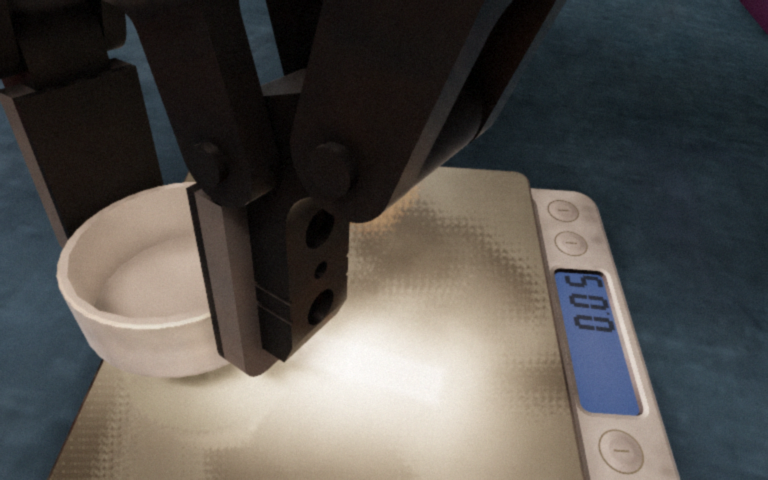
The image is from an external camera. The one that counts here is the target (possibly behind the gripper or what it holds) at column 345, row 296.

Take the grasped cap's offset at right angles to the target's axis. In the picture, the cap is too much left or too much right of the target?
Too much left

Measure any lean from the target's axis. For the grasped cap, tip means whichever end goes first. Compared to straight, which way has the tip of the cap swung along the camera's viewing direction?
Toward the camera

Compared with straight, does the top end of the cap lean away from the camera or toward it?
away

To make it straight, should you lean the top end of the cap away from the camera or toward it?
toward
